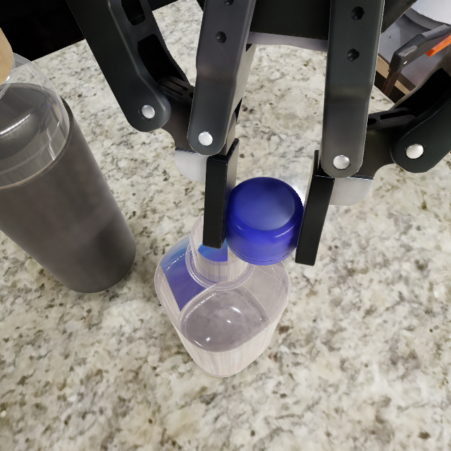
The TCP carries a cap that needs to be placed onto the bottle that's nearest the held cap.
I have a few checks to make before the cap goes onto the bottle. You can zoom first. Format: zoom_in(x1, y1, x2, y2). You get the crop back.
zoom_in(180, 140, 420, 380)
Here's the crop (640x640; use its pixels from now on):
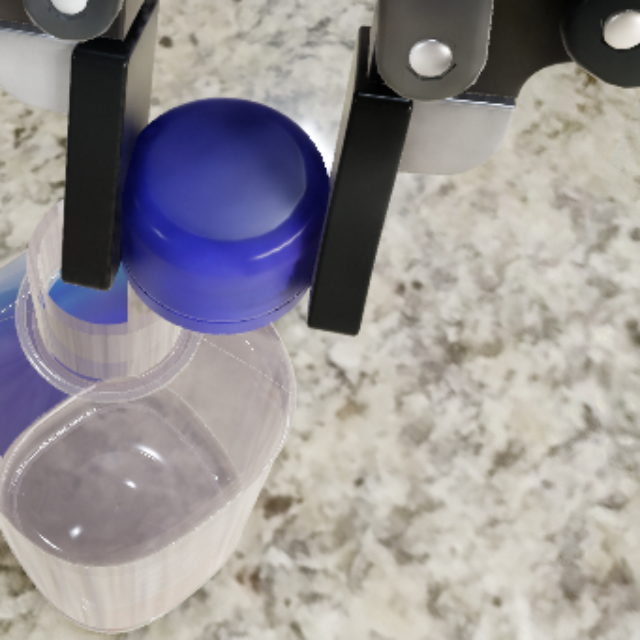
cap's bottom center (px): (218, 245)
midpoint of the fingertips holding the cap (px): (212, 269)
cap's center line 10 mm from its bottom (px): (221, 210)
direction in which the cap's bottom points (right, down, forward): [0.03, 0.51, 0.86]
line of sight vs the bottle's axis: 25 degrees
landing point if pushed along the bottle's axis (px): (216, 257)
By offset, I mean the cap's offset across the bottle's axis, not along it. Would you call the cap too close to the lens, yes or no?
No
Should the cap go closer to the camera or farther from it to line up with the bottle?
Closer
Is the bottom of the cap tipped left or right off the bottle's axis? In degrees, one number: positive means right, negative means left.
2
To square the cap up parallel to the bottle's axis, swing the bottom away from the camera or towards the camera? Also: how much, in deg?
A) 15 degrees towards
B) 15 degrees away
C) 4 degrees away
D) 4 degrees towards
C
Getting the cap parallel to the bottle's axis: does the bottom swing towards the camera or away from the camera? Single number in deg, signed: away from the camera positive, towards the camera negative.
4
